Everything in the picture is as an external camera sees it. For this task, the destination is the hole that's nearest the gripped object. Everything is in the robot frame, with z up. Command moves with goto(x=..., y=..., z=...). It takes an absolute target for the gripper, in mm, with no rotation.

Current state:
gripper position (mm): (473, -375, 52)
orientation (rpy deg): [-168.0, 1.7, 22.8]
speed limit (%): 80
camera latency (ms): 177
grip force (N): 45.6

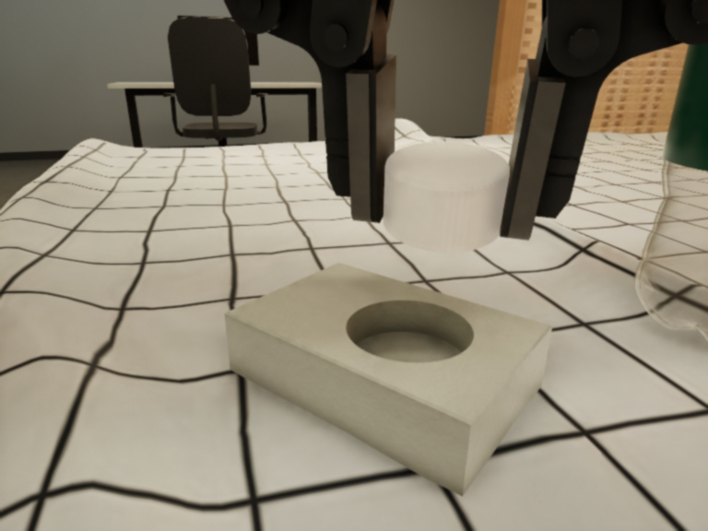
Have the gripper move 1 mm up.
goto(x=473, y=-375, z=53)

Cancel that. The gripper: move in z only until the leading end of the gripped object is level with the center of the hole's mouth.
goto(x=473, y=-375, z=28)
